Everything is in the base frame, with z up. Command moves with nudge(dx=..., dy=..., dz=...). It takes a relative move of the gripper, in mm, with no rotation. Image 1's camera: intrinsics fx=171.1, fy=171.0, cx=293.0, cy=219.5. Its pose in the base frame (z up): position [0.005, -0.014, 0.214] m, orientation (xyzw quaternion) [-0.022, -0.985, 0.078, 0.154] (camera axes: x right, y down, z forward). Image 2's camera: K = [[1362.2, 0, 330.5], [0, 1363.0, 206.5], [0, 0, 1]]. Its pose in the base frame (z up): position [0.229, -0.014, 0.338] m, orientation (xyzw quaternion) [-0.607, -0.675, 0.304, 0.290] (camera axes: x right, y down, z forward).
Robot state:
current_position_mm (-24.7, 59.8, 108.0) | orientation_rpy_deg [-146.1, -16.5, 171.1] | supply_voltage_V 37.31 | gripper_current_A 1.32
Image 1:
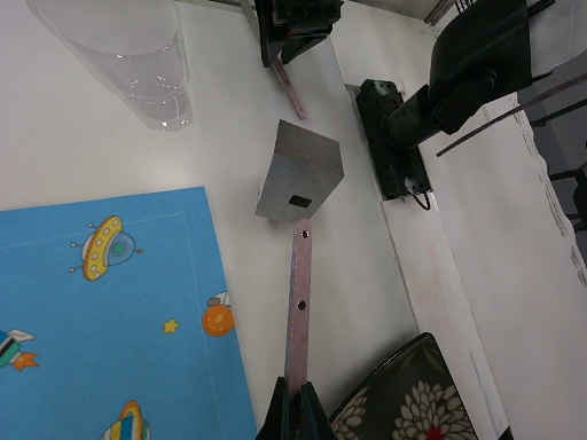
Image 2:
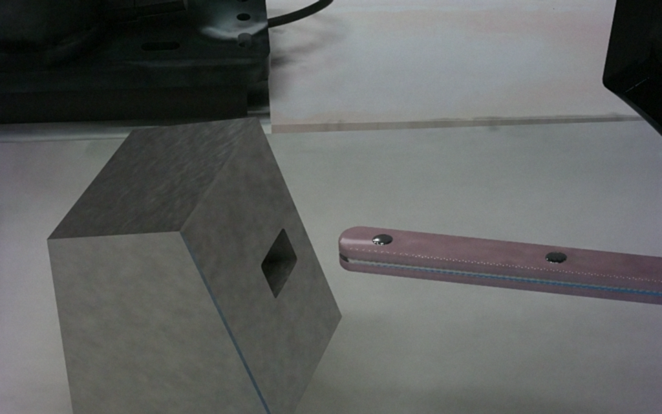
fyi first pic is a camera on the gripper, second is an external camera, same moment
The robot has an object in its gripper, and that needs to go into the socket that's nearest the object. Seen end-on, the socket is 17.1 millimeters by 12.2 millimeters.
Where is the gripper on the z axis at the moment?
108.0 mm
